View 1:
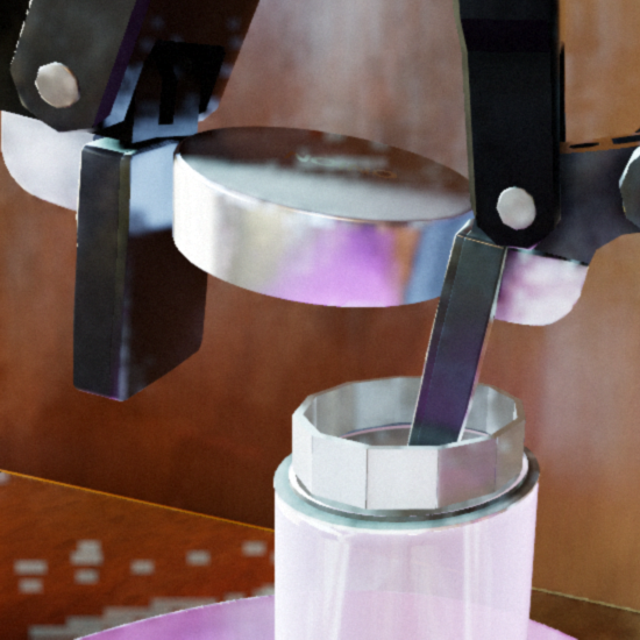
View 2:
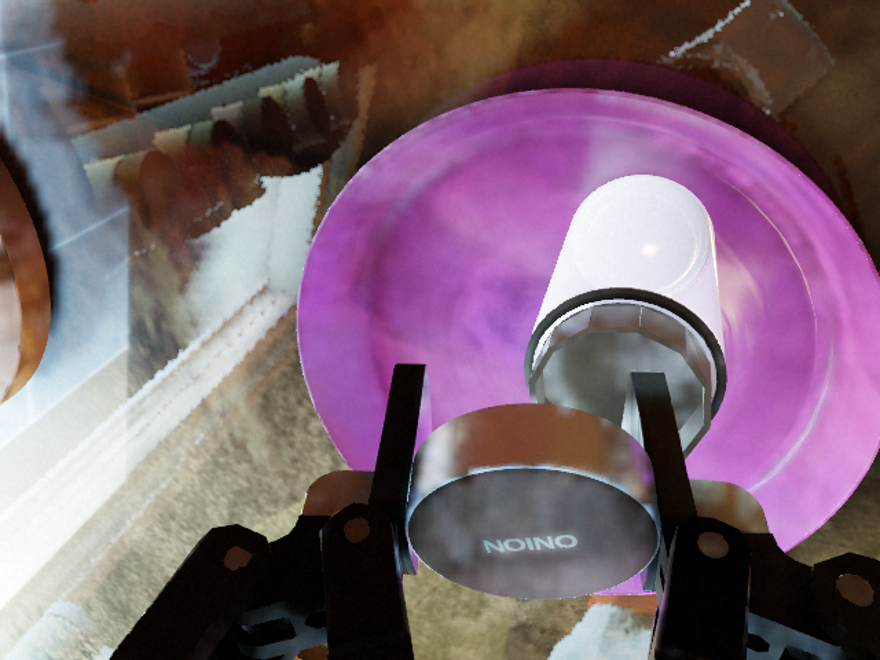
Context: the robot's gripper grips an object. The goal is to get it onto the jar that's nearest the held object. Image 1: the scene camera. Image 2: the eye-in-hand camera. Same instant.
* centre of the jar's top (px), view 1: (414, 406)
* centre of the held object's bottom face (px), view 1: (334, 243)
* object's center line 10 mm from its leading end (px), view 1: (341, 184)
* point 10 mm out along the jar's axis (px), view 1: (416, 349)
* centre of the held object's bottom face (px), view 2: (530, 480)
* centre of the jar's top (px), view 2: (617, 404)
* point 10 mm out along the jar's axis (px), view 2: (613, 433)
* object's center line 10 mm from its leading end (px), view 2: (530, 528)
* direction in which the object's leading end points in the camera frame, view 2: [0.09, -0.69, 0.72]
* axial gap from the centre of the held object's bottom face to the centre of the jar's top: 26.7 mm
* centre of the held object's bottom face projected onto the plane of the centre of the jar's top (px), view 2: (552, 398)
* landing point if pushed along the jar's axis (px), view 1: (332, 403)
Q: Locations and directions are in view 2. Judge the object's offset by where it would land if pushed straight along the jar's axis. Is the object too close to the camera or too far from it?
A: Too far
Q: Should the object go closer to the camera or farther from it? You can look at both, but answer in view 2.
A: Closer
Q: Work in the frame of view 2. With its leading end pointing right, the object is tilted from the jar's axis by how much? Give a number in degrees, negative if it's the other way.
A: -11.4
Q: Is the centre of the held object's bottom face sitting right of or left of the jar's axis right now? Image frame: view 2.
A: left
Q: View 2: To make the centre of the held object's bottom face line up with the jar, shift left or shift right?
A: right
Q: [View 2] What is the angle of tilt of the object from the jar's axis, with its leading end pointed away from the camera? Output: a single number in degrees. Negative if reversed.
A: -13.6
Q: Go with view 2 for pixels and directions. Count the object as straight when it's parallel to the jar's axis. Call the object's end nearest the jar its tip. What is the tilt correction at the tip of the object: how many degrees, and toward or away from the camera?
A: 13.6° away from the camera
